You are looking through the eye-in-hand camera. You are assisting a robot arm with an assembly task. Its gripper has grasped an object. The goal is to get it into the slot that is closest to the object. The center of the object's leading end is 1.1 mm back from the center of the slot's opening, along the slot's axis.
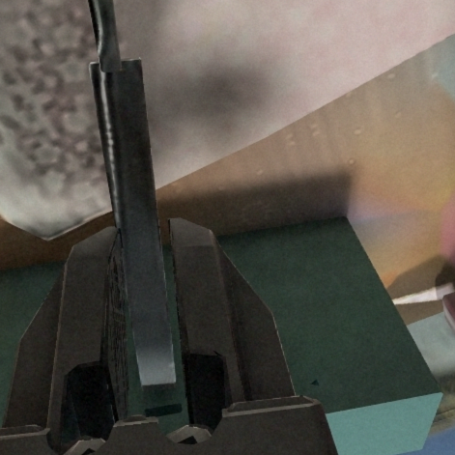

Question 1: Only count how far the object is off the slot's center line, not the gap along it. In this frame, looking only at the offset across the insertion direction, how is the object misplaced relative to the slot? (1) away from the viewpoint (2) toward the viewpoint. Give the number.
1
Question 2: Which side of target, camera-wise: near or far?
Far.
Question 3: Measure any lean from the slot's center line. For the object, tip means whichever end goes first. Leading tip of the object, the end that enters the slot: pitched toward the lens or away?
Toward the lens
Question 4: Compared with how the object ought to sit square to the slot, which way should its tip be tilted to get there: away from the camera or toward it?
Away from the camera
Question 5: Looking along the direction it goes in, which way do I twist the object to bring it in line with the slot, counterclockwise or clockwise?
Twist it 5° counterclockwise.
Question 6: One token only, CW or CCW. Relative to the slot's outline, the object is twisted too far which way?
CW
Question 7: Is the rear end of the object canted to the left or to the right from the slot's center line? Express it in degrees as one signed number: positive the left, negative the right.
-1
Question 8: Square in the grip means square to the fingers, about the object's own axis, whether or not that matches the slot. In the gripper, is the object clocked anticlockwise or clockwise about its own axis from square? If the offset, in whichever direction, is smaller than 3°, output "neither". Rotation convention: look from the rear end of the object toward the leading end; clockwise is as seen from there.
neither
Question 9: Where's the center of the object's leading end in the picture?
(159, 388)
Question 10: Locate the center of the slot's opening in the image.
(162, 410)
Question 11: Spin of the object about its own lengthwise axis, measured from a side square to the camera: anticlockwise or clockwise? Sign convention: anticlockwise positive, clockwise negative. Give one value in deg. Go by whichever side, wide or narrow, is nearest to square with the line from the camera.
-5
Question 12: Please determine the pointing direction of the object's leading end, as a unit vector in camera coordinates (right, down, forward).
[0.05, 0.80, 0.60]
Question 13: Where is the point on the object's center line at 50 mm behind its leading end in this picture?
(140, 252)
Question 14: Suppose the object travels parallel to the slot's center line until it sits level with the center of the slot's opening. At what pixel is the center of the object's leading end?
(159, 390)
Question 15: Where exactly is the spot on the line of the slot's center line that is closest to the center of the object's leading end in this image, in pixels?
(162, 408)
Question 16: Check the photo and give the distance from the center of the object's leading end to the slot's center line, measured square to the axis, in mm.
7 mm
